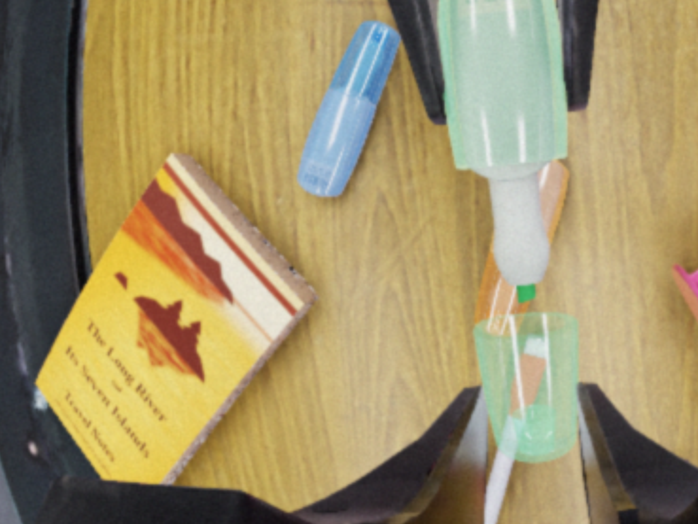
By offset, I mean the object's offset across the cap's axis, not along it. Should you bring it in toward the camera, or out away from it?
In toward the camera
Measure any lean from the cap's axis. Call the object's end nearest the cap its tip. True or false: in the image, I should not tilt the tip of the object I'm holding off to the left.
False
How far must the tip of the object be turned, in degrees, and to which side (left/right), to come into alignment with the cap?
2 degrees, left
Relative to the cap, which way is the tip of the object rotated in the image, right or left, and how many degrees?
Right, 2 degrees
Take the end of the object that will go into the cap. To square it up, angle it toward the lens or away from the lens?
Away from the lens
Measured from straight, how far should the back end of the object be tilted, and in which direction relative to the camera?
4°, toward the camera
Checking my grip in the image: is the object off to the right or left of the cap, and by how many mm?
Right, 0.8 mm
